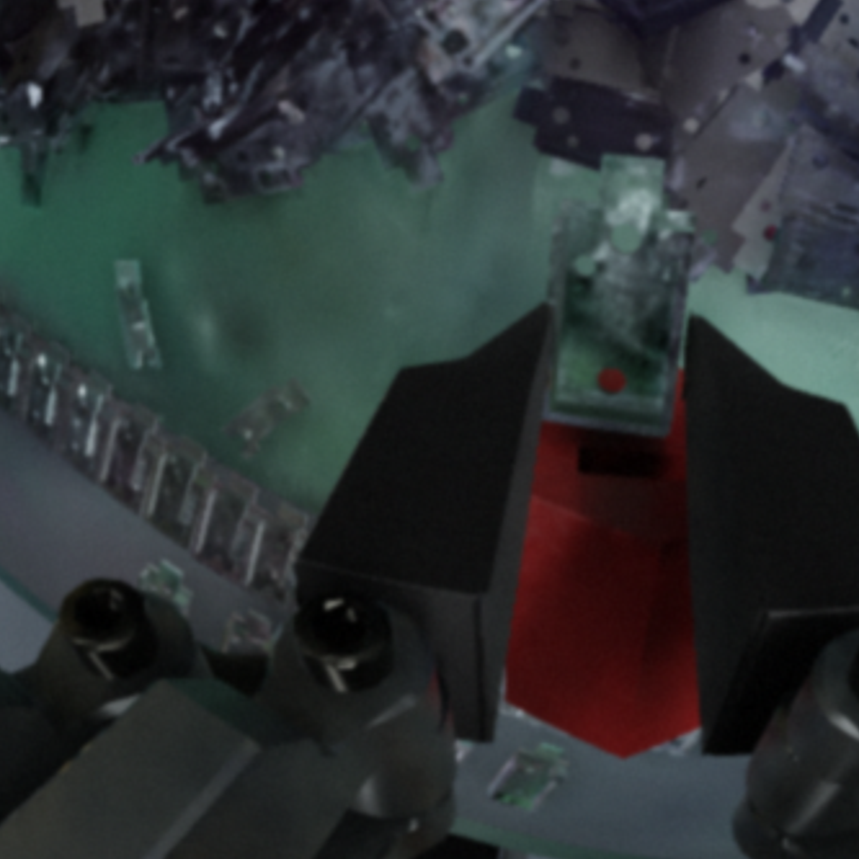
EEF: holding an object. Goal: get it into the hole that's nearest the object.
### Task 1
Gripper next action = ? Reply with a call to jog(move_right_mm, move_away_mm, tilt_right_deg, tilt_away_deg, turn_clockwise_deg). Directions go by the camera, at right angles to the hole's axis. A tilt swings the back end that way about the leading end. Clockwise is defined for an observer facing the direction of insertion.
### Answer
jog(6.9, -3.5, 1, 0, -9)

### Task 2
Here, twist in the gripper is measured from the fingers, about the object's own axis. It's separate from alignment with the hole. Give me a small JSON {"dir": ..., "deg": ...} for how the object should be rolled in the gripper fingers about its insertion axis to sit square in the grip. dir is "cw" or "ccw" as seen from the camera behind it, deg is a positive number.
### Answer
{"dir": "ccw", "deg": 8}

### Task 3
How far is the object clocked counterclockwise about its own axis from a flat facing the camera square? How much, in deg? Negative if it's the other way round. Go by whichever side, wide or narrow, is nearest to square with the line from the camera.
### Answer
-6

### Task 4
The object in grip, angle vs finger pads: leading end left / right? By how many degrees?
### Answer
0°

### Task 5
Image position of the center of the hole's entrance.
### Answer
(650, 465)

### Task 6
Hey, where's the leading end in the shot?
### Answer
(605, 420)

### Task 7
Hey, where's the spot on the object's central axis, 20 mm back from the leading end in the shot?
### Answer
(619, 287)

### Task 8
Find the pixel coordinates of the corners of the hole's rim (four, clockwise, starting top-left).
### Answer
(578, 447), (716, 456), (725, 482), (577, 472)

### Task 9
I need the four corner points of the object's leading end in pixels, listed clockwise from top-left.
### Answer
(547, 402), (672, 420), (669, 438), (537, 419)

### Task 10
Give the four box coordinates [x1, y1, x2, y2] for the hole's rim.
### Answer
[577, 447, 725, 482]

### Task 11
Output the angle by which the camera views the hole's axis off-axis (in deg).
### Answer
63

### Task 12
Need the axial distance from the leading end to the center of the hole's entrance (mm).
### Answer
4.7

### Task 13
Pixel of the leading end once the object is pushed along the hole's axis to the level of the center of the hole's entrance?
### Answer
(602, 449)

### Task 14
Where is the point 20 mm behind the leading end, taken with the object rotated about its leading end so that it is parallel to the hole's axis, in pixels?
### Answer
(620, 287)

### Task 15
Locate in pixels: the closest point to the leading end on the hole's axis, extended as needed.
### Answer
(653, 436)
